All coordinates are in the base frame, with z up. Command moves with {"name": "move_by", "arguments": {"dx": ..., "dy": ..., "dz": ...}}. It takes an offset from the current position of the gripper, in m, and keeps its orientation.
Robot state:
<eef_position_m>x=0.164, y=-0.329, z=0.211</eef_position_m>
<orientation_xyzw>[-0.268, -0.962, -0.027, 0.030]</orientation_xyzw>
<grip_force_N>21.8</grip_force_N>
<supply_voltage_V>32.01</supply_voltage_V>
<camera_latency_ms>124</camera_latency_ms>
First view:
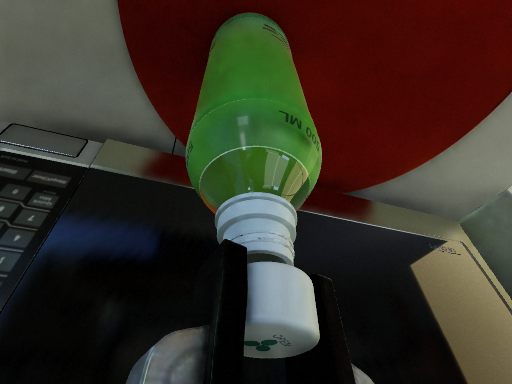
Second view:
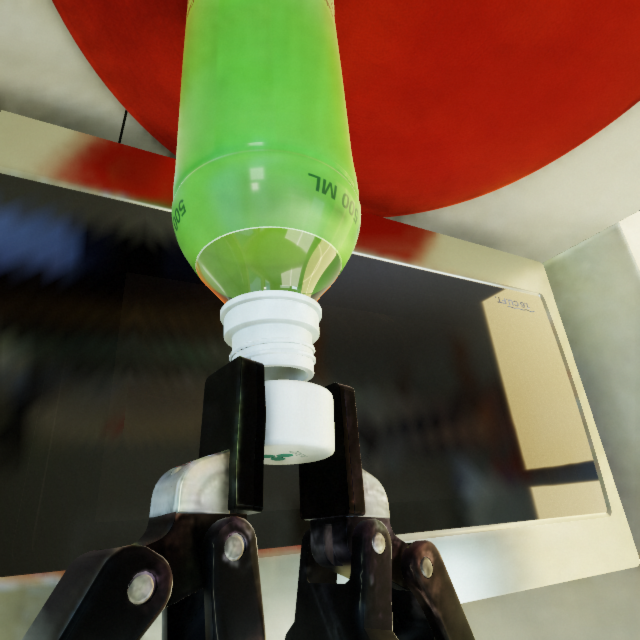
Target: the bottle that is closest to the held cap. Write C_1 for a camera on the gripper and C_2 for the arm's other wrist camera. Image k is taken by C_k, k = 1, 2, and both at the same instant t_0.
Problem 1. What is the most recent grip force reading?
21.8 N
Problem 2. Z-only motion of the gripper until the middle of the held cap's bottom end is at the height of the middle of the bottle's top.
{"name": "move_by", "arguments": {"dx": 0.000, "dy": 0.000, "dz": -0.006}}
